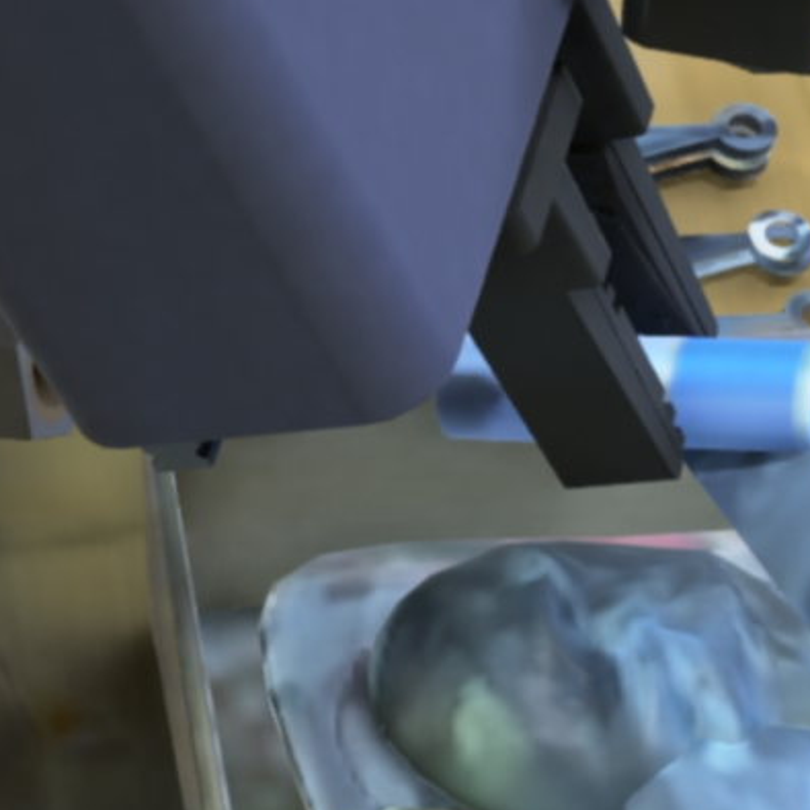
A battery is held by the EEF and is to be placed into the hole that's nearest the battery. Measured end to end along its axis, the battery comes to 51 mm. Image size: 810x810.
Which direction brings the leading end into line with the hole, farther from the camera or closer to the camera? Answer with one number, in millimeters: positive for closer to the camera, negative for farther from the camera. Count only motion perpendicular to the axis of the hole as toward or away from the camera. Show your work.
Leading end at (449, 384), hole at (56, 345)
Gap along the axis ≈ 55.6 mm
Pushed straight in, it lands at (61, 355)
Its miss has a component of 5.1 px farther from the camera
Scale that way ≈ 2.65 px/mm
Offset = 5.1 / 2.65 = 1.9 mm
Final answer: 1.9
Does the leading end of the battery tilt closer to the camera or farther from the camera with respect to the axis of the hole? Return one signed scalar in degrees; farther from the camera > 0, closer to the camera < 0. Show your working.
Leading end at (449, 384)
30 mm back along its center line: (669, 393)
If it were straight, that would be at (671, 400)
The difference has a component of 2.2 px closer to the camera
At about 1.61 px/mm, that's 2.2 / 1.61 = 1.4 mm
Its back end leans asin(1.4 / 30) = 3° that way, so its leading end points farther from the camera
Final answer: 3
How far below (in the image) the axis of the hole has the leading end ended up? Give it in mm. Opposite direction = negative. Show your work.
Leading end at (449, 384), hole at (56, 345)
Gap along the axis ≈ 55.6 mm
Pushed straight in, it lands at (61, 355)
Its miss has a component of 9.0 px down in the image
Scale that way ≈ 7.26 px/mm
Offset = 9.0 / 7.26 = 1.2 mm
Final answer: 1.2
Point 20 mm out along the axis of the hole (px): (193, 356)
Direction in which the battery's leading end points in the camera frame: [-0.93, -0.03, 0.38]
